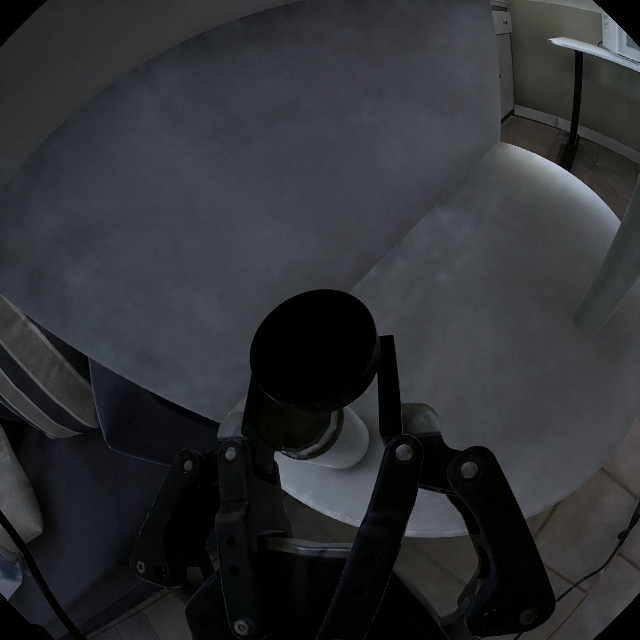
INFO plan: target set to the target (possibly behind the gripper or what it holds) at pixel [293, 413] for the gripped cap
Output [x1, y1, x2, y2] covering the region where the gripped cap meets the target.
[190, 200, 480, 490]
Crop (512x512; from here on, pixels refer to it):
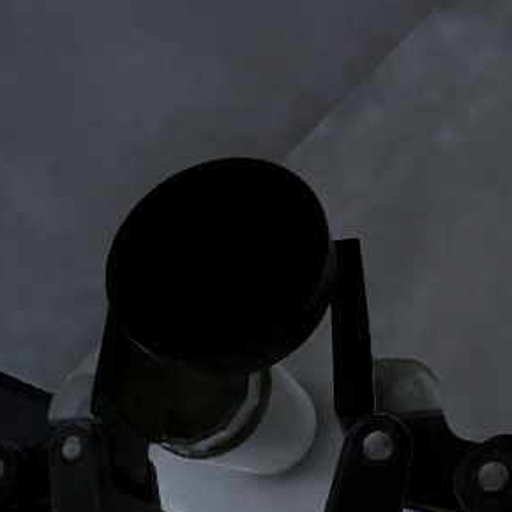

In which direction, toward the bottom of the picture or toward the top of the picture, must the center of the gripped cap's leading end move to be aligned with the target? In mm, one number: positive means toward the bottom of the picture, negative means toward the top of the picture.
10.7

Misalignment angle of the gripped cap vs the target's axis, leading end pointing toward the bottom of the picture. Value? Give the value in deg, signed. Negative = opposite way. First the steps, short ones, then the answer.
Leading end at (228, 275)
10 mm back along its center line: (211, 250)
If it were straight, that would be at (211, 254)
The difference has a component of 3.9 px toward the top of the picture
At about 4.62 px/mm, that's 3.9 / 4.62 = 0.8 mm
Its back end leans asin(0.8 / 10) = 5° that way, so its leading end points toward the bottom of the picture
Answer: 5

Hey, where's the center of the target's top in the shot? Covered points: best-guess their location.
(182, 376)

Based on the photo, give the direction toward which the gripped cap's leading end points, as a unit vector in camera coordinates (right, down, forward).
[0.31, 0.59, 0.75]

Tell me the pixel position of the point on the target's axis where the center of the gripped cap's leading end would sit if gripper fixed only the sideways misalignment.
(118, 335)

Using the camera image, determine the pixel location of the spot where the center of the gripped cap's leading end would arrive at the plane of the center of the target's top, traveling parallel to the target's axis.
(269, 329)
